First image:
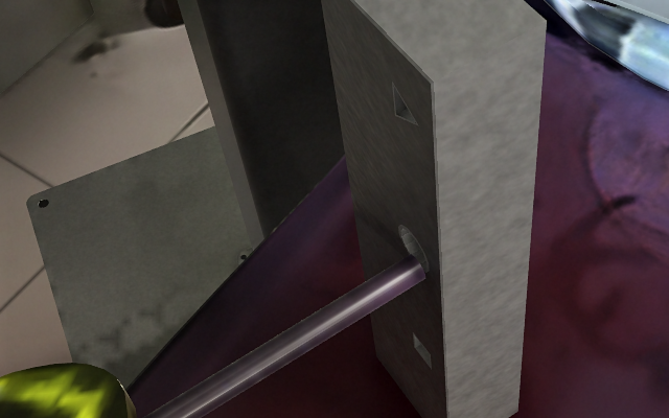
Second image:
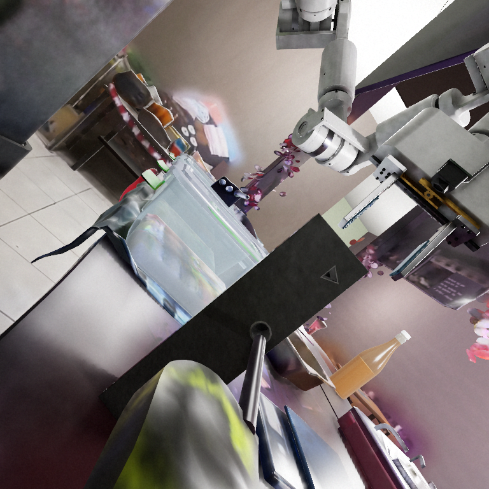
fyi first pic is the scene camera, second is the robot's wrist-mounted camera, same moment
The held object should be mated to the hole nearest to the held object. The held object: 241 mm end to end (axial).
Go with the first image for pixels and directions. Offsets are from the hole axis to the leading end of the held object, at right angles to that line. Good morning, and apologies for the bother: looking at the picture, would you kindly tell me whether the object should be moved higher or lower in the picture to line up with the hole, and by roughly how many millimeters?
Higher, by 5 mm
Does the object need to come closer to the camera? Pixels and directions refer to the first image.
Yes.
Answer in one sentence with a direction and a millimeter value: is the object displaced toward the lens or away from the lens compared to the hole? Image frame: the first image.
It is displaced 1 mm away from the lens.
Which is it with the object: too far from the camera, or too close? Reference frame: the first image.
Too far from the camera, 1 mm.
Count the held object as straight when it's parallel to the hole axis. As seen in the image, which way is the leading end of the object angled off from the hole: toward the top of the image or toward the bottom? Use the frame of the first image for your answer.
top
